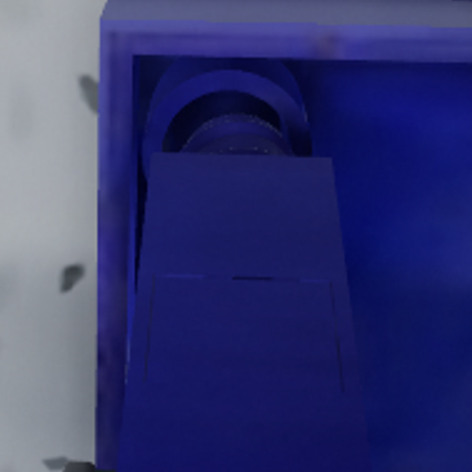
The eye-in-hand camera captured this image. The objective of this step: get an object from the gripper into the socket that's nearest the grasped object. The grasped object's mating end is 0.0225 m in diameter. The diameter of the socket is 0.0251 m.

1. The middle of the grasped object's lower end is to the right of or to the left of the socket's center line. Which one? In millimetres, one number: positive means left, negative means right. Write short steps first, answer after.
Leading end at (235, 162), socket at (226, 154)
Gap along the axis ≈ 4.8 mm
Pushed straight in, it lands at (235, 154)
Its miss has a component of 9.4 px right
Scale that way ≈ 5.22 px/mm
Offset = 9.4 / 5.22 = 1.8 mm
So: -1.8
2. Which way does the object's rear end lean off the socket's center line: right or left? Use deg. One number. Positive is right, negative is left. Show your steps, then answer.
Leading end at (235, 162)
50 mm back along its center line: (236, 312)
If it were straight, that would be at (239, 259)
The difference has a component of 4.2 px left
At about 6.46 px/mm, that's 4.2 / 6.46 = 0.7 mm
Its rear end leans asin(0.7 / 50) = 1° that way, so its leading end points right
So: -1
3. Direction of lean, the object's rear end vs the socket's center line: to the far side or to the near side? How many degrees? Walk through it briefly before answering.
If it were straight, the object would be seen about 17° from end-on
It's seen about 28° from end-on
Its rear end leans 28 - 17 = 11° to the far side, so its leading end points to the near side
So: far side, 11 degrees
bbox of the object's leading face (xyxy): [181, 112, 290, 209]
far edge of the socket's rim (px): (227, 216)
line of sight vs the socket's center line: 17 degrees
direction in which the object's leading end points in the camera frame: [0.09, -0.61, 0.79]
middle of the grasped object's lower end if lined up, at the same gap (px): (226, 162)
